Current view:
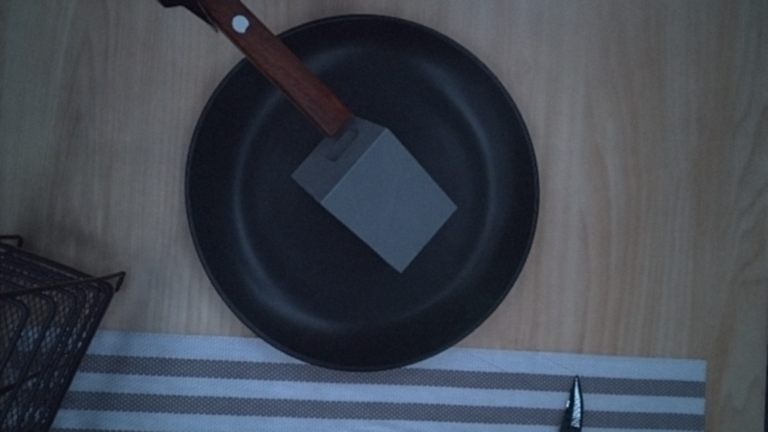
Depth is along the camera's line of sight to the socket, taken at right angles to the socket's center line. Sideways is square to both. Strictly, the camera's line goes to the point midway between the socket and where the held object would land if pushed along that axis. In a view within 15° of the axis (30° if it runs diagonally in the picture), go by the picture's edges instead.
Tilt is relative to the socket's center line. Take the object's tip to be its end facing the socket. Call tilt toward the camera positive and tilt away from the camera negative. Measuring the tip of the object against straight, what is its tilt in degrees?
+9°

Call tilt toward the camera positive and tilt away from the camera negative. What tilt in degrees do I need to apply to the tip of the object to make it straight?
-9°

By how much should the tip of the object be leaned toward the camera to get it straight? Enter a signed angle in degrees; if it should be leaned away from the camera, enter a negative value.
-9°

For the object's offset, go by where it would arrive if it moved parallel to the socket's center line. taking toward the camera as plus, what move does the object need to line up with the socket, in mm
+8.6 mm

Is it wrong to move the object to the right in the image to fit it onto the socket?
Yes

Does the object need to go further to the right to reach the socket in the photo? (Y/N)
N
